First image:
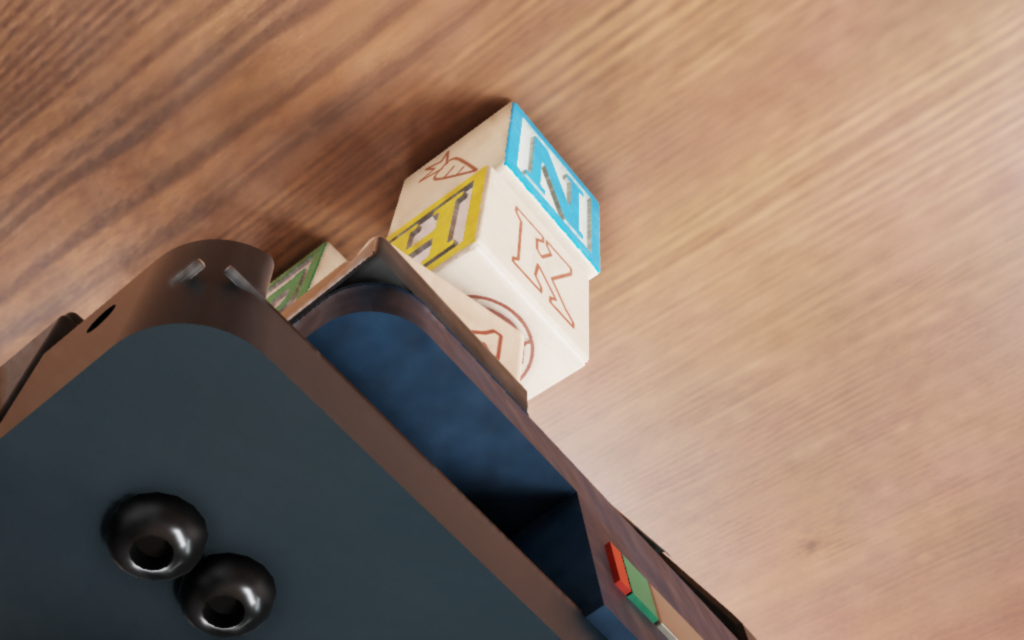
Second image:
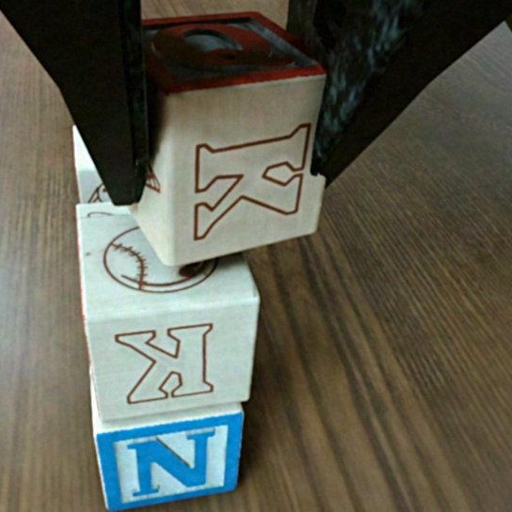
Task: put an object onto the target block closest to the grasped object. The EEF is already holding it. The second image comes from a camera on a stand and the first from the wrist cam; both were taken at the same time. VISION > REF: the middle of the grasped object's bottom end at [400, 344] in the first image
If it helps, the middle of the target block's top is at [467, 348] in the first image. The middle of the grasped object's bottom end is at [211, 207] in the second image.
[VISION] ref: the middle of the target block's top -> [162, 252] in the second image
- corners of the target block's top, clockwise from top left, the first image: [342, 332], [476, 239], [591, 364], [459, 445]
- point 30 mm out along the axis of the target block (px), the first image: [449, 464]
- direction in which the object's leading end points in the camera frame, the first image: [0.07, -0.54, 0.84]
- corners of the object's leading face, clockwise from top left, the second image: [109, 182], [245, 157], [319, 233], [165, 271]
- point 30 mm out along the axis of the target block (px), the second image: [157, 95]
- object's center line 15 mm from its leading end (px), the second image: [214, 132]
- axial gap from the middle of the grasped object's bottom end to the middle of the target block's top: 5.8 mm
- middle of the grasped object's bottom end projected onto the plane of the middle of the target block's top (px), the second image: [210, 232]
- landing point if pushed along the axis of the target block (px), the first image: [405, 324]
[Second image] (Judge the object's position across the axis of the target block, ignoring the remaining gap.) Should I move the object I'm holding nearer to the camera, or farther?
I should move it nearer.
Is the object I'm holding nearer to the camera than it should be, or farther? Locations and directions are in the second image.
It's farther than it should be.
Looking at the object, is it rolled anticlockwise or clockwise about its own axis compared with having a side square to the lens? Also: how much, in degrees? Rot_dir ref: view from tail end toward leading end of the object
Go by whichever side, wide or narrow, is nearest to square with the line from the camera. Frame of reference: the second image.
anticlockwise, 26°
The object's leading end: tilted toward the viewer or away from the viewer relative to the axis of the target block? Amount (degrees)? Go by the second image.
toward, 1°
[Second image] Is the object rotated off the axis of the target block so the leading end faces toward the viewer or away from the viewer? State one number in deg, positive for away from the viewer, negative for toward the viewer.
-1
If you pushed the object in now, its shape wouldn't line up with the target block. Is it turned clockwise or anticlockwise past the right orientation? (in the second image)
It's turned anticlockwise past it.
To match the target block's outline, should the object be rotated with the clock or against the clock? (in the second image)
with
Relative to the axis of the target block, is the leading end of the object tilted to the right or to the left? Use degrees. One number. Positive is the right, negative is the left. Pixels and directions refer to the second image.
-1
